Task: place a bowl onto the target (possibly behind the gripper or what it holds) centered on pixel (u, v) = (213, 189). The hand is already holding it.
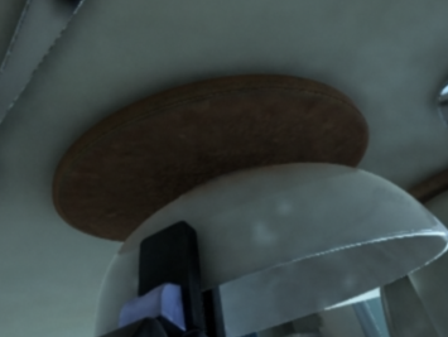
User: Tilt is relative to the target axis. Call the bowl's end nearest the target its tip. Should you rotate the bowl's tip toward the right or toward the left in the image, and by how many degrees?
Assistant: Toward the right, 4°

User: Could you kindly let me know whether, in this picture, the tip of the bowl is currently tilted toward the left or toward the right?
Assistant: The tip is tilted toward the left.

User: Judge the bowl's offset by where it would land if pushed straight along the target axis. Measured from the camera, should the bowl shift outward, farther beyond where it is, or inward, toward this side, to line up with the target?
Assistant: Inward

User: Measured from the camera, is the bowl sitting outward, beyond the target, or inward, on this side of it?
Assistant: Outward

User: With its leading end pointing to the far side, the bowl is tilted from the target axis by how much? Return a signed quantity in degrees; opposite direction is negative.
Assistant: 0

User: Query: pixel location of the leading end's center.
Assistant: (234, 204)

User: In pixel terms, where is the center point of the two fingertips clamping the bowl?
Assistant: (178, 241)

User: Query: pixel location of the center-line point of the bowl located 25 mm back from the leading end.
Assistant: (249, 246)

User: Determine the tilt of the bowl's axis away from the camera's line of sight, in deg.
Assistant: 69

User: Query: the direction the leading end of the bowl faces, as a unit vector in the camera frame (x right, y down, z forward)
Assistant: [-0.22, -0.74, 0.64]

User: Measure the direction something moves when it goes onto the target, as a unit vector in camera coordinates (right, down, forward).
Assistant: [-0.16, -0.76, 0.63]

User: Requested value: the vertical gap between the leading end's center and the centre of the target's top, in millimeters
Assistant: 8.6

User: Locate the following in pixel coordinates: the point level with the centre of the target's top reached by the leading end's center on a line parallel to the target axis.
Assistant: (230, 191)
